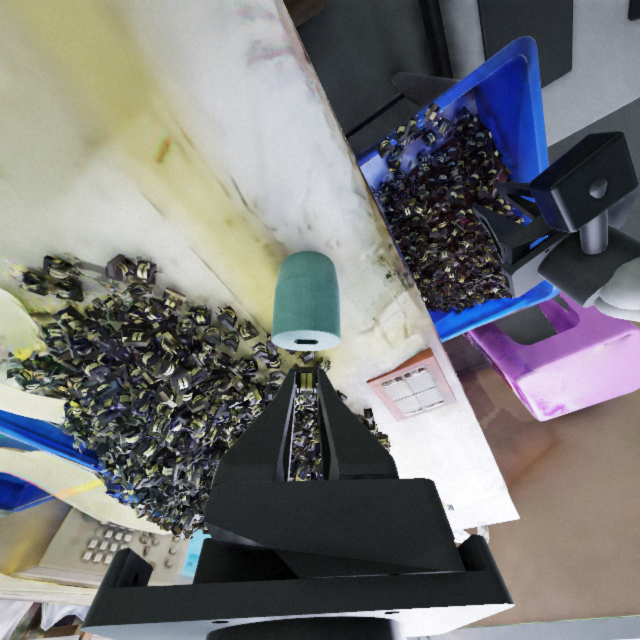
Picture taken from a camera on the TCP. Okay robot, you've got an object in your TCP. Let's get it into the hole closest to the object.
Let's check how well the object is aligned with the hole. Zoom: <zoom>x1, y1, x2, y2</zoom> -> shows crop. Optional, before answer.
<zoom>240, 330, 340, 430</zoom>
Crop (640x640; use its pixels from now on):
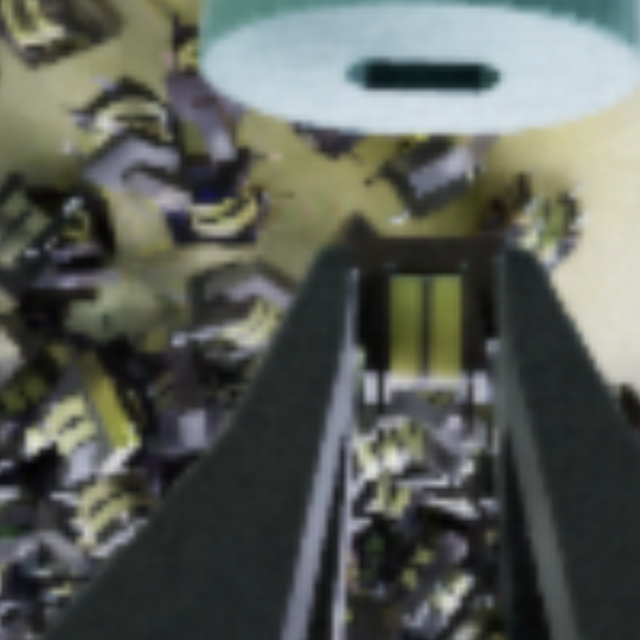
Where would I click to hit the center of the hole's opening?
(423, 77)
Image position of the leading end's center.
(427, 242)
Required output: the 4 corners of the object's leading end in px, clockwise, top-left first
(349, 235), (504, 236), (502, 248), (350, 247)
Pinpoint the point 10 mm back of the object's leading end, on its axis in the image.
(425, 342)
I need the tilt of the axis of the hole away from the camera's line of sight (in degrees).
73
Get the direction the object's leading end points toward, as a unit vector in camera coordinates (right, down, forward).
[-0.01, -0.86, 0.50]
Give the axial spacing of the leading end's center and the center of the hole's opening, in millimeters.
16
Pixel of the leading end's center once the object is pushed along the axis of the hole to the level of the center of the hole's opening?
(430, 82)
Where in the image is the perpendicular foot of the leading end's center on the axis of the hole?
(419, 238)
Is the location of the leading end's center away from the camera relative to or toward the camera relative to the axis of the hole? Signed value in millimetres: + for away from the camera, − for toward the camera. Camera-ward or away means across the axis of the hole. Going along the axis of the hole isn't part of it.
2
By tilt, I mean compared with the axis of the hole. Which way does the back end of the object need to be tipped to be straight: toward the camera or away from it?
The back end needs to be tipped away from the camera.
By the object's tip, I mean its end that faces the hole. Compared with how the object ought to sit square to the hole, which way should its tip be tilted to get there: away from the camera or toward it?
Toward it
